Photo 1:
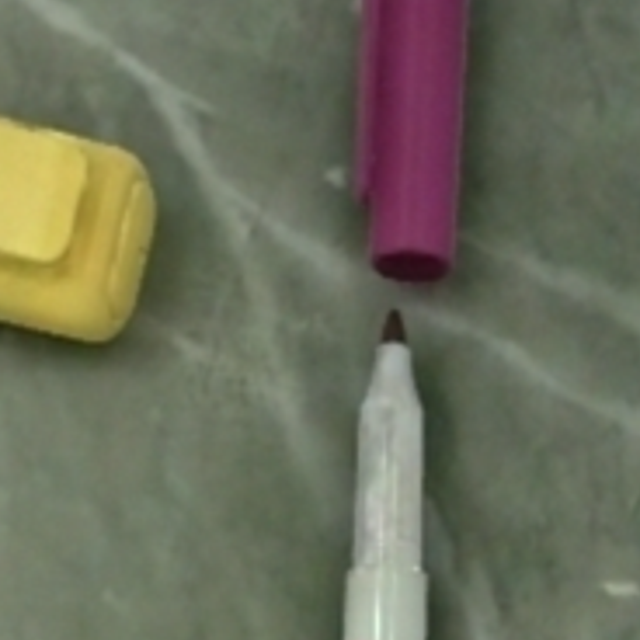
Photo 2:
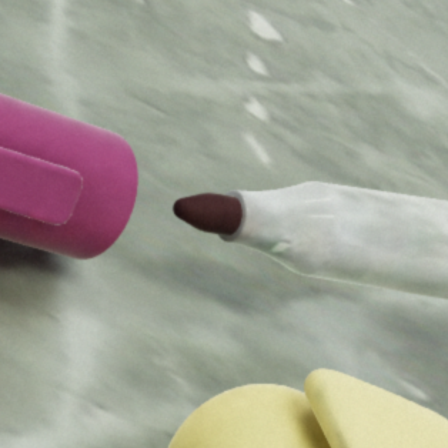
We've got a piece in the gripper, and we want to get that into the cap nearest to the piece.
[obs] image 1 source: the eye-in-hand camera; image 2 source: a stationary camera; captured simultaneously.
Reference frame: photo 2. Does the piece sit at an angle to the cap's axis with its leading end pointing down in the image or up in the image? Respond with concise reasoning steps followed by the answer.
Leading end at (175, 207)
20 mm back along its center line: (364, 237)
If it were straight, that would be at (352, 262)
The difference has a component of 27.6 px up in the image
At about 11.91 px/mm, that's 27.6 / 11.91 = 2.3 mm
Its rear end leans asin(2.3 / 20) = 7° that way, so its leading end points down in the image
=> Down
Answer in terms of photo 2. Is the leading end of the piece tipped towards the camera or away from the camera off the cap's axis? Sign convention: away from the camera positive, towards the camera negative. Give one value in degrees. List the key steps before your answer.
Leading end at (175, 207)
20 mm back along its center line: (364, 237)
If it were straight, that would be at (352, 262)
The difference has a component of 5.5 px towards the camera
At about 7.88 px/mm, that's 5.5 / 7.88 = 0.7 mm
Its rear end leans asin(0.7 / 20) = 2° that way, so its leading end points away from the camera
=> +2
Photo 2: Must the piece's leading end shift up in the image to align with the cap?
No
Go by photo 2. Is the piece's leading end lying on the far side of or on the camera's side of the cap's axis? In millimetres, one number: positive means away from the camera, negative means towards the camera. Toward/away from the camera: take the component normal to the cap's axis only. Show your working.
Photo 2: leading end at (175, 207), cap at (95, 195)
Photo 1: leading end at (394, 309), cap at (411, 267)
Let g be the gap along the axis, d the offset away from photo 2's camera, and s the offset downward in photo 2
s ≈ -1.1 mm
In photo 2 it looks 6.6 mm out along the axis: 0.79 g - 0.62 d = 6.6
In photo 1 it looks -1.9 mm across the axis (right is positive): 0.92 d - 0.4 s = -1.9
Solving: g = 6.4 mm, d = -2.5 mm
=> -2.5
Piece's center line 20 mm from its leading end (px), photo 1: (389, 459)
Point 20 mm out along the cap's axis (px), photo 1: (404, 421)
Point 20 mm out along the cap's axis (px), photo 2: (274, 251)
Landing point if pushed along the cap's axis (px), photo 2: (117, 189)
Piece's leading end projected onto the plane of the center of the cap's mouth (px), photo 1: (396, 259)
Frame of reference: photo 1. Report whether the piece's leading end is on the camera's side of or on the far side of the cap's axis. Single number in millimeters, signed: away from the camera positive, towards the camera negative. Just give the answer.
-2.0
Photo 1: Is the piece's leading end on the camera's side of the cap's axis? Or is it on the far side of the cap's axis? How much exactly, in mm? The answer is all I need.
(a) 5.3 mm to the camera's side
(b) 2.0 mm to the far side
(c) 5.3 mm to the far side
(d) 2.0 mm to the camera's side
d
